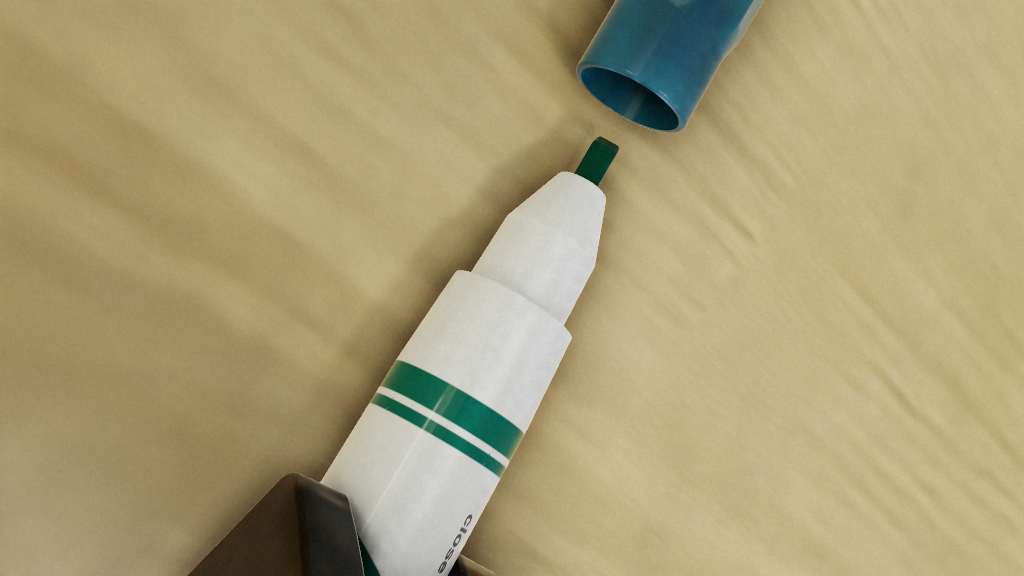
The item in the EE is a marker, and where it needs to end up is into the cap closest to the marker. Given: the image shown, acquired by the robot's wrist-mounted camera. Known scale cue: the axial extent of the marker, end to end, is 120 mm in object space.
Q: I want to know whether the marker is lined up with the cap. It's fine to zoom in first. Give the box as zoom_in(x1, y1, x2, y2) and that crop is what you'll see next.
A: zoom_in(430, 20, 730, 320)
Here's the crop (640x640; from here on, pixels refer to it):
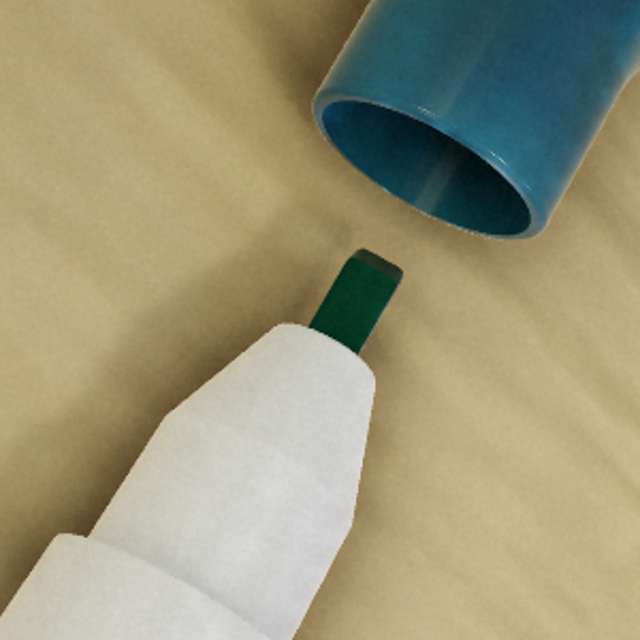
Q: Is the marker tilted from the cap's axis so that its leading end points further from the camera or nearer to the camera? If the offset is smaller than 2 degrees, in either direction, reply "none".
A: Further
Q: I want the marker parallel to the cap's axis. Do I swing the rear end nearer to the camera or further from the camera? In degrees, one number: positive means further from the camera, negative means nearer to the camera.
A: +4
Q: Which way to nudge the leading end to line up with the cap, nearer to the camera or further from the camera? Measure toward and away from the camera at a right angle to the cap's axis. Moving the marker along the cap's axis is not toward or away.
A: Nearer
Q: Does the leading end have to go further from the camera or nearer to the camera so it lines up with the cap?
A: Nearer
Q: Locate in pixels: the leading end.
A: (386, 250)
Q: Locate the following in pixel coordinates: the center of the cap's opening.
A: (425, 169)
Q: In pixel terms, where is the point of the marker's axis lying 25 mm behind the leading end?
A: (171, 621)
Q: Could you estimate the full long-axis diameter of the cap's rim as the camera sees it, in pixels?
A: 235 px
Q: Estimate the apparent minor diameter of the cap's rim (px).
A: 77 px
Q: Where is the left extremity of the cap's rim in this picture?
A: (323, 111)
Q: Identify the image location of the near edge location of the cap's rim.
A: (445, 133)
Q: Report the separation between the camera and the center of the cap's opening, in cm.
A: 13.5 cm
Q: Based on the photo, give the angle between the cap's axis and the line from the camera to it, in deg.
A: 71 degrees
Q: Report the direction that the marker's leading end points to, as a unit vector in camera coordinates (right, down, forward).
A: [0.49, -0.85, 0.20]
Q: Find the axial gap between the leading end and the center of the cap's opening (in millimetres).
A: 3.4 mm
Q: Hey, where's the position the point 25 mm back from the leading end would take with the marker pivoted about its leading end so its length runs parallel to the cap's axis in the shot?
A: (171, 626)
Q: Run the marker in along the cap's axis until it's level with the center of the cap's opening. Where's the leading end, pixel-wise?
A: (415, 200)
